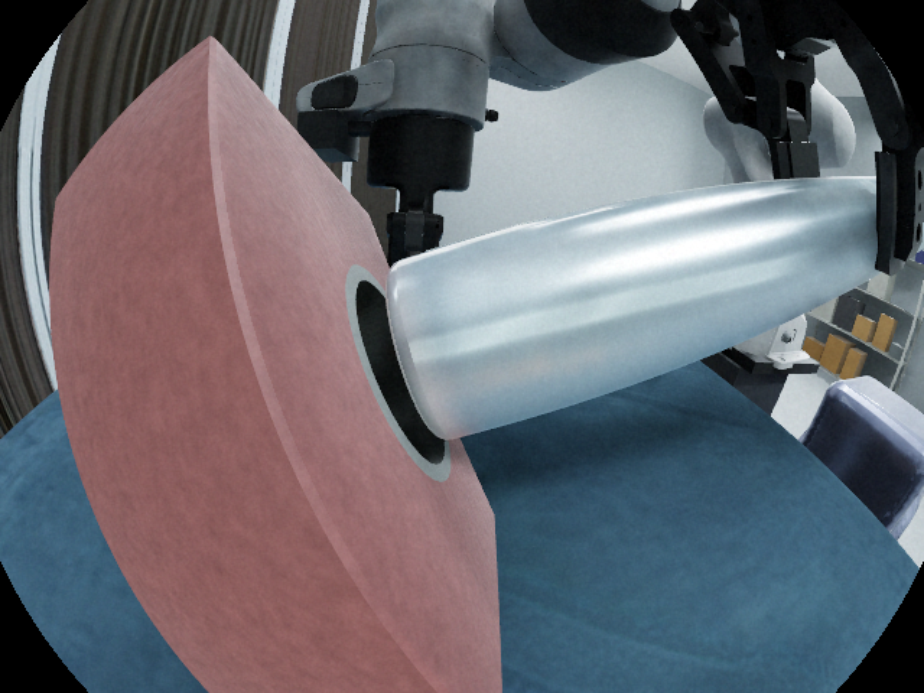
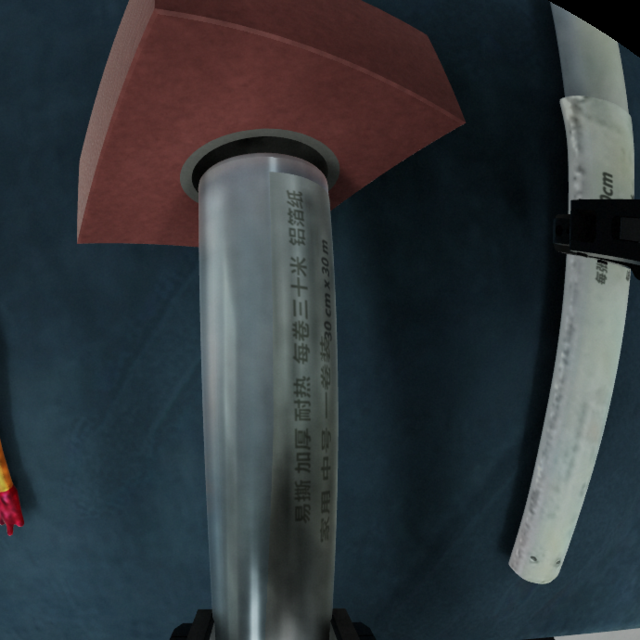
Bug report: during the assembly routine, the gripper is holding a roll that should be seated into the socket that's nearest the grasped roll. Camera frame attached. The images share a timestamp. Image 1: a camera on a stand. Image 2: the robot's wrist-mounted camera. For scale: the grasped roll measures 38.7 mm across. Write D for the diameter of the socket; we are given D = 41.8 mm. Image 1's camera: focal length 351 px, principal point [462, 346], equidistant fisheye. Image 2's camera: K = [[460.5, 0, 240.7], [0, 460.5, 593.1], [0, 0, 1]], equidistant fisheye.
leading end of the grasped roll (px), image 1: [416, 352]
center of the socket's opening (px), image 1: [404, 370]
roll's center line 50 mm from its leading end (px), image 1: [636, 289]
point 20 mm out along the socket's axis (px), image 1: [491, 333]
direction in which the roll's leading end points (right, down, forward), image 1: [-0.96, 0.28, 0.06]
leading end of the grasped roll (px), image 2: [262, 180]
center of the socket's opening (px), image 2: [260, 176]
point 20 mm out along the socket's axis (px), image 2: [266, 225]
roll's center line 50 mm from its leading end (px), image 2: [268, 325]
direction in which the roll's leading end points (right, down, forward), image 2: [-0.02, -0.94, -0.35]
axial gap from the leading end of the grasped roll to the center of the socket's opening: 4 mm
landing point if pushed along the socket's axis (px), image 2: [261, 171]
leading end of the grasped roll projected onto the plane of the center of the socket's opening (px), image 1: [399, 359]
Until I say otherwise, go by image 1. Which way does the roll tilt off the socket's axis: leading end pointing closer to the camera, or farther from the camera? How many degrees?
farther, 1 degree
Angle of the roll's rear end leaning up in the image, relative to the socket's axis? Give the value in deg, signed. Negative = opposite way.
-7
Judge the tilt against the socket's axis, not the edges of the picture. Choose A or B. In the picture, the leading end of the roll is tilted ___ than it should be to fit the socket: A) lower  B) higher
B
